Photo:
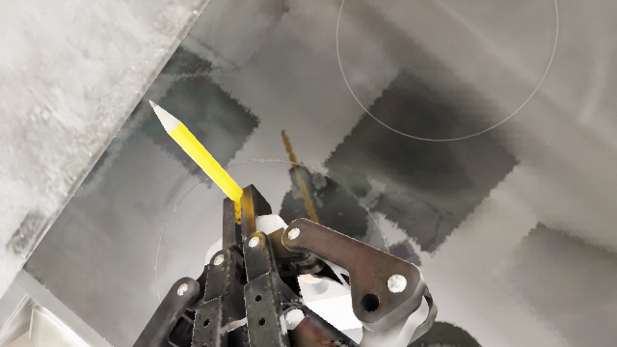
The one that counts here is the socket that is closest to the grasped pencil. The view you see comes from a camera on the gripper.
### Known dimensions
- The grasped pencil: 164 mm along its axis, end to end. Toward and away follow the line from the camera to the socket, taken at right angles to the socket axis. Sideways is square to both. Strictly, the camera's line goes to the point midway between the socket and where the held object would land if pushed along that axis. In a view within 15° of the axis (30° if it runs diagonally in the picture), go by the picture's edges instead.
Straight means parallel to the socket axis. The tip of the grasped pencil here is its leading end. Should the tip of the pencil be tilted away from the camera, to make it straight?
No

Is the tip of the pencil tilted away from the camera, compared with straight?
Yes

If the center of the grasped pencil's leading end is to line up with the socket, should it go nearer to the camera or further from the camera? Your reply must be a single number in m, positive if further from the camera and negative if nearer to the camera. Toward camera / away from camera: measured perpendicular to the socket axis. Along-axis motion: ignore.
-0.0024

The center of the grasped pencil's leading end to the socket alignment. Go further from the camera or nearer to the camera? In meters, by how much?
Nearer, 0.0024 m
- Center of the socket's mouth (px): (319, 286)
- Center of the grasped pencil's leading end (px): (315, 280)
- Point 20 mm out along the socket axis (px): (307, 270)
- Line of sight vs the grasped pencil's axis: 36.2°
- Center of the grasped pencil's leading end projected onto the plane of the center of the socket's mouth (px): (318, 284)
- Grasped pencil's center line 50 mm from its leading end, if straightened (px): (281, 235)
